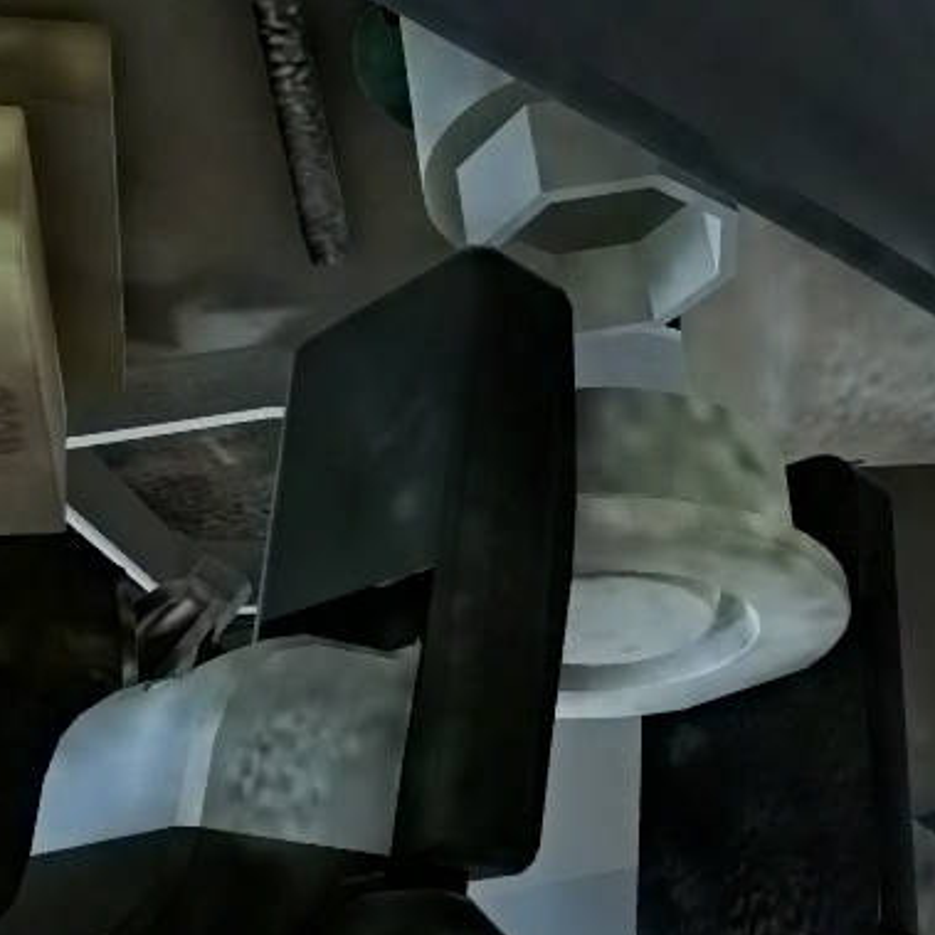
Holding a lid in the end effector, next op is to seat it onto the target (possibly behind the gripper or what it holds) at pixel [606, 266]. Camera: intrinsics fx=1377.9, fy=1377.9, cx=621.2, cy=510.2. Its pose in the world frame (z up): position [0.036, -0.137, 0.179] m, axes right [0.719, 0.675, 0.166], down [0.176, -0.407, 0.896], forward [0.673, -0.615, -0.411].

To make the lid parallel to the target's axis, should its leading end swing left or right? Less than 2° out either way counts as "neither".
left
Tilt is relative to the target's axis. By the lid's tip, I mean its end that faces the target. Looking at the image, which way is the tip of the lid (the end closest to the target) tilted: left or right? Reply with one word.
right
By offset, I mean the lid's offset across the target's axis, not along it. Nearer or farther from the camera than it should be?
nearer
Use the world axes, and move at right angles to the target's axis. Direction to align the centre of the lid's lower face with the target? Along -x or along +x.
+x
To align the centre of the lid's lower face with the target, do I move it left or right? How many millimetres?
4.0 mm right
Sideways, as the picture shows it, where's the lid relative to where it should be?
Too far left
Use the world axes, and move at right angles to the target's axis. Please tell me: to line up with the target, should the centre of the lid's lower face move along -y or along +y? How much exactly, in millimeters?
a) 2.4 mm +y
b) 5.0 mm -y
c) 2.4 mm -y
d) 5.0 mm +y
a
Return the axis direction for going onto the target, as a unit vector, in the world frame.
[0.00, 0.00, -1.00]
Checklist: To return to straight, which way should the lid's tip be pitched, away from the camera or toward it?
The tip should be pitched 3° toward the camera.
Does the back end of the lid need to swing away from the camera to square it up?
Yes
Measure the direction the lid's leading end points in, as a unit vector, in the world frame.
[0.12, 0.05, -0.99]
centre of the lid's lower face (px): (596, 487)
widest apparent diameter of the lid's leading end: 380 px
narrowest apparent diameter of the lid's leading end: 182 px
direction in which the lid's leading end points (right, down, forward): [-0.05, -0.89, 0.46]
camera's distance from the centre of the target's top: 11.4 cm
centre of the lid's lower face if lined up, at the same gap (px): (649, 482)
